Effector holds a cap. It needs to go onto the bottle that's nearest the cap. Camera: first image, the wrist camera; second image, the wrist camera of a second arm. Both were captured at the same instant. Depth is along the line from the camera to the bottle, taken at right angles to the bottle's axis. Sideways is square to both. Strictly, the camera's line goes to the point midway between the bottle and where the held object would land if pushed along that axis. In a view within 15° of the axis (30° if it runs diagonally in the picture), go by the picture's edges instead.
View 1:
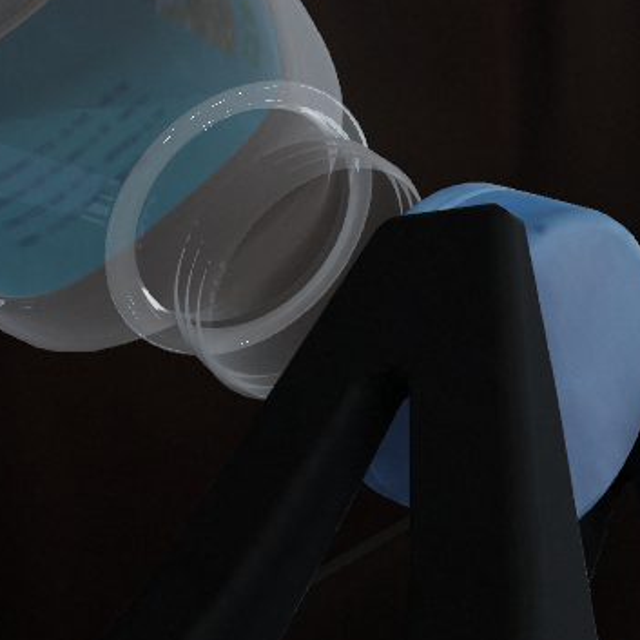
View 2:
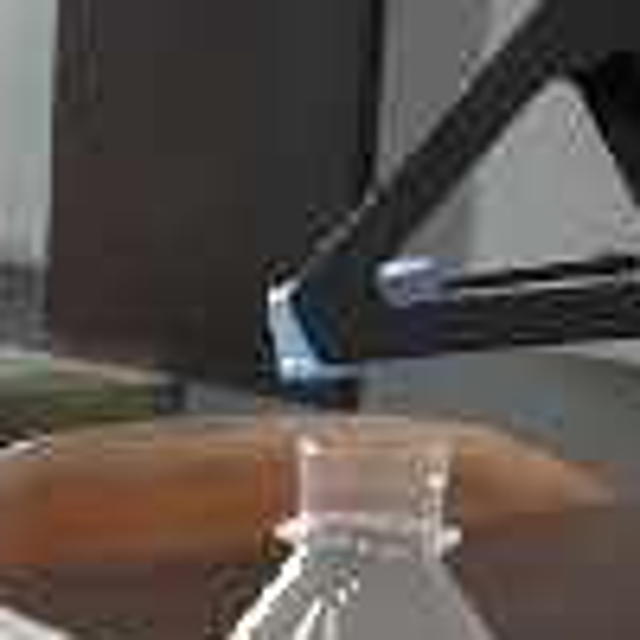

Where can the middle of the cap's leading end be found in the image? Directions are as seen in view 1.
(449, 336)

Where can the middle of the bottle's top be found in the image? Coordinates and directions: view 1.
(324, 281)

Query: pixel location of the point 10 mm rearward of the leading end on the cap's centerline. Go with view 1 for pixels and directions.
(522, 362)

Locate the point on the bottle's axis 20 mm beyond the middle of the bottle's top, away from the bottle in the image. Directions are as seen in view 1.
(437, 373)

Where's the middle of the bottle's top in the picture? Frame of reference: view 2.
(374, 443)

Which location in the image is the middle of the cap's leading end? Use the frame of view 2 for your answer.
(367, 362)

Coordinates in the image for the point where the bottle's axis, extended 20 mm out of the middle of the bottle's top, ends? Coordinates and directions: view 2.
(381, 331)

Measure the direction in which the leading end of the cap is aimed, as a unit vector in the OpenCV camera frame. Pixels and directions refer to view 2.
[0.21, 0.96, 0.20]

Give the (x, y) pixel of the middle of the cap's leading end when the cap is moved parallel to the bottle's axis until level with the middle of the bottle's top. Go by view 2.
(362, 437)

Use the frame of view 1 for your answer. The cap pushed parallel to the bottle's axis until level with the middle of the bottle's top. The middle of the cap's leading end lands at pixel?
(373, 277)

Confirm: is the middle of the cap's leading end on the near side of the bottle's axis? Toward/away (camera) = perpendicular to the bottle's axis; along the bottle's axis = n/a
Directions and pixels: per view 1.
no

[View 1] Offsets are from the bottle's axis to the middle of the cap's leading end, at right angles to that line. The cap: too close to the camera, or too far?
Too far

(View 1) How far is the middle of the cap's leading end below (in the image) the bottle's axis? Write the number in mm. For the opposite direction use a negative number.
-3.3

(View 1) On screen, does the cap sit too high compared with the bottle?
Yes

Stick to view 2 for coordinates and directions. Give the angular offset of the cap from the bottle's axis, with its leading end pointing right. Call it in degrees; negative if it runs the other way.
13

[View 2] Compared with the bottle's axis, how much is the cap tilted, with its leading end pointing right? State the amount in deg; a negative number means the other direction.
13
